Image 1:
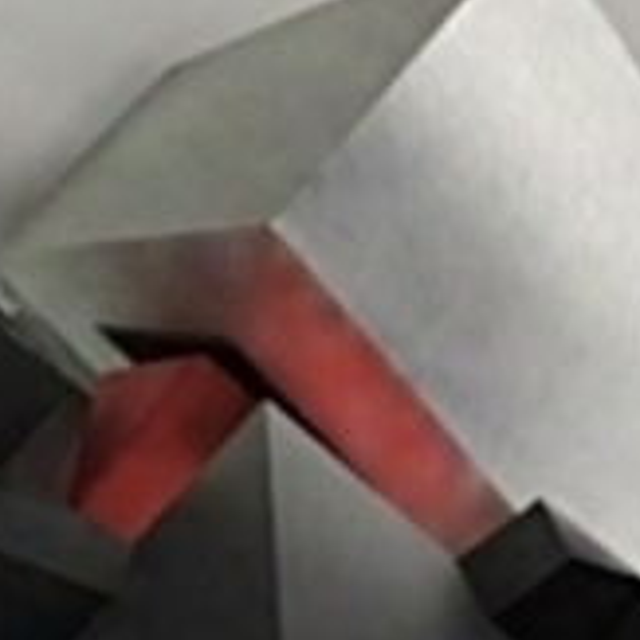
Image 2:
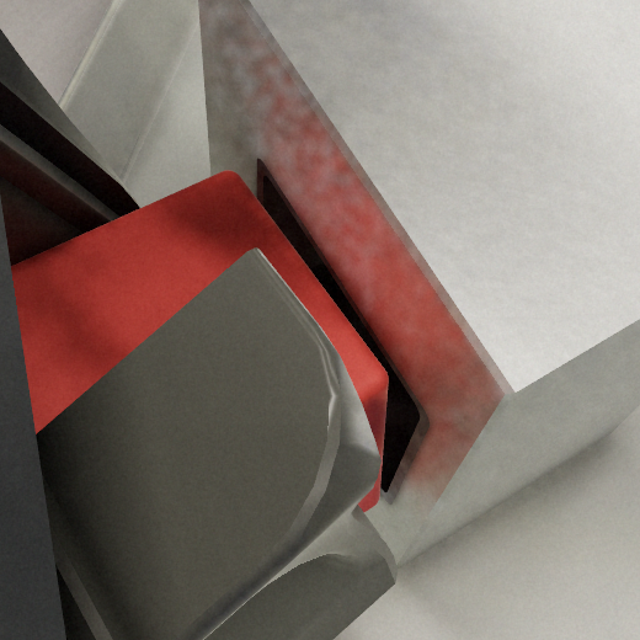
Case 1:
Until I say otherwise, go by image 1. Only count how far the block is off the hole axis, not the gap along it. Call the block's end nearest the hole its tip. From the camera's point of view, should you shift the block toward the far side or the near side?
The far side
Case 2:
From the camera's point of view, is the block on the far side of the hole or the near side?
The near side
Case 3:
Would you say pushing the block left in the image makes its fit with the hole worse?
No
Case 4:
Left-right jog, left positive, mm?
1.6 mm
